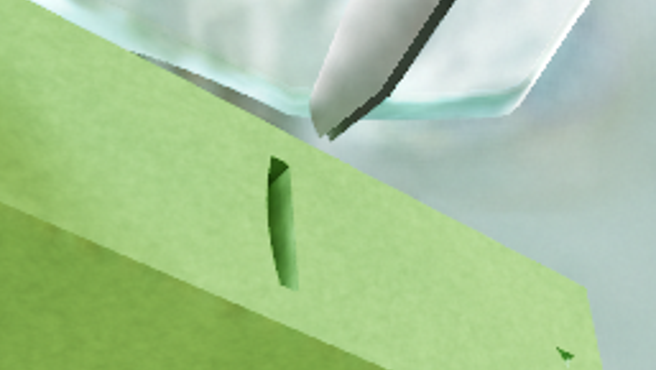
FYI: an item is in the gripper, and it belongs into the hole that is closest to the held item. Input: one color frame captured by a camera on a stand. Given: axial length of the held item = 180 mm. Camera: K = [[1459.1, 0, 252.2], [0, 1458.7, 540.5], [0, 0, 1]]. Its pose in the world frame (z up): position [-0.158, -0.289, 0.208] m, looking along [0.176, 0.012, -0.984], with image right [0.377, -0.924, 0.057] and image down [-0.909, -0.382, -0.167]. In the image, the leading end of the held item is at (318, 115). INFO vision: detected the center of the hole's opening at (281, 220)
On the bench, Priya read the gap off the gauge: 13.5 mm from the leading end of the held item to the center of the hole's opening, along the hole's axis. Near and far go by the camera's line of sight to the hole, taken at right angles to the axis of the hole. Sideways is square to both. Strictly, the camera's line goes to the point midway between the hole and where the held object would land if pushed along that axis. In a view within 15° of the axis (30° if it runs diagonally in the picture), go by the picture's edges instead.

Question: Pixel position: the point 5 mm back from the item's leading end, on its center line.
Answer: (348, 69)
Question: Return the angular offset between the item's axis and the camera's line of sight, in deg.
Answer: 58°
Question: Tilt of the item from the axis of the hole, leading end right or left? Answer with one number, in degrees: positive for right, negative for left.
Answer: +9
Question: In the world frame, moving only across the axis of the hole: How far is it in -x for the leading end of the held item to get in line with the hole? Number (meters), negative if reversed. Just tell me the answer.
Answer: -0.0029
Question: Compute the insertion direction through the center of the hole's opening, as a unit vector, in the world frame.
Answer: [-0.50, 0.38, -0.78]
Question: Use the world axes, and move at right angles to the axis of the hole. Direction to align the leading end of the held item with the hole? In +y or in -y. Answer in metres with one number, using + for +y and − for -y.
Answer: -0.0045
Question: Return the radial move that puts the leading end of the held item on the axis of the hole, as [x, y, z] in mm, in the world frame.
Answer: [2.9, -4.5, -4.0]
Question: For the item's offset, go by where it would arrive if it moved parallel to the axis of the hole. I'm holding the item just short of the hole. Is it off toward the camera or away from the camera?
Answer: It's off toward the camera.
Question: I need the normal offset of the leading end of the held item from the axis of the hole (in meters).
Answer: 0.0067 m
